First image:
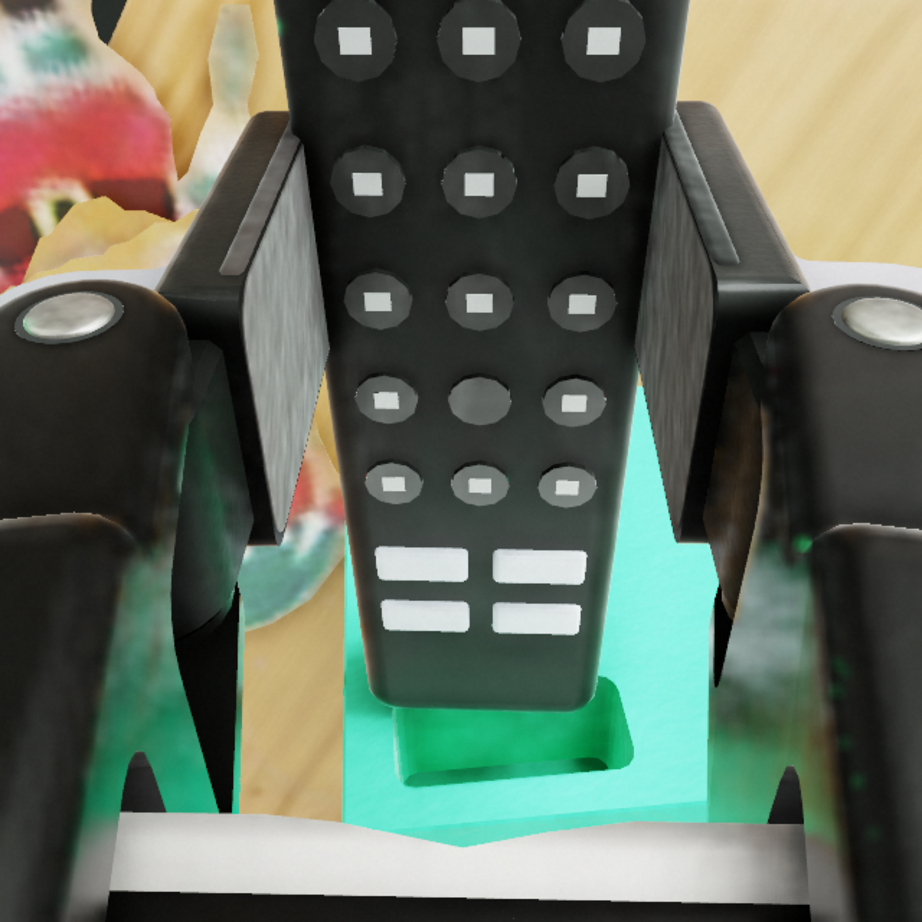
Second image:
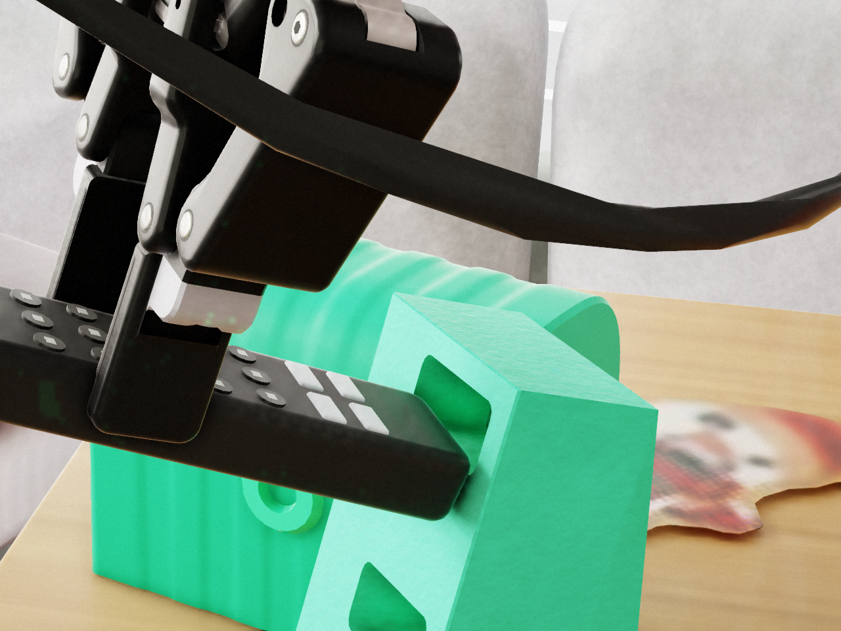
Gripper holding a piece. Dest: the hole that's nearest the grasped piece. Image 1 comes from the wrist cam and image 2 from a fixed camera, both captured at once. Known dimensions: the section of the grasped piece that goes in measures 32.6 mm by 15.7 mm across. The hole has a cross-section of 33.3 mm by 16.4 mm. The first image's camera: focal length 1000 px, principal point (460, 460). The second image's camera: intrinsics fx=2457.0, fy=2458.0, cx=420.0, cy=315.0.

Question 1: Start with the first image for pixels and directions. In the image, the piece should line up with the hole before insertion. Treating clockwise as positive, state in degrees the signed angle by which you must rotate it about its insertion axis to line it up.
-7°
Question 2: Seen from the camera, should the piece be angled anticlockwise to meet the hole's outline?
Yes
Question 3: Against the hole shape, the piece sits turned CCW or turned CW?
CW
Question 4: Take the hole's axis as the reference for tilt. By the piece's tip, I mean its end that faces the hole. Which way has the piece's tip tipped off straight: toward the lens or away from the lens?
Away from the lens, by 6°.
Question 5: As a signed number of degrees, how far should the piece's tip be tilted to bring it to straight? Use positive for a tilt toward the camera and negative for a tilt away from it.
+6°
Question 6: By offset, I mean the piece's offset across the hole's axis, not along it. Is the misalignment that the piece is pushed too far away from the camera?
Yes
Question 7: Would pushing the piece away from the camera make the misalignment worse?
Yes
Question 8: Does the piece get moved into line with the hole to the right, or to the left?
right
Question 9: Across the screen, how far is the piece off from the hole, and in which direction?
3.9 mm to the left
